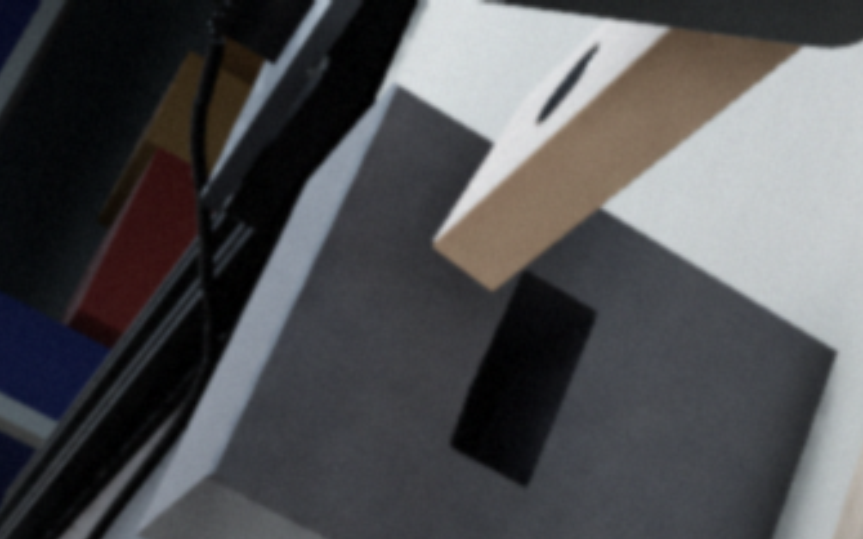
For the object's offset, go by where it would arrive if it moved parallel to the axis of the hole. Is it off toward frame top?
Yes

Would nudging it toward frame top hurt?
Yes

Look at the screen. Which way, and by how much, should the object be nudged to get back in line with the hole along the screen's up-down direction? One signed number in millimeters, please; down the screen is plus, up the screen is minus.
+11 mm

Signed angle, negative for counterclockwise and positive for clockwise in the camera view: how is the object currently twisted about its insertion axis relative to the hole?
8°

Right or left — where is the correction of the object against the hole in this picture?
Right

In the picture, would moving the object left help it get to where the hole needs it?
No

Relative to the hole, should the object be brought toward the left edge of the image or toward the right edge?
It should be brought toward the right edge.
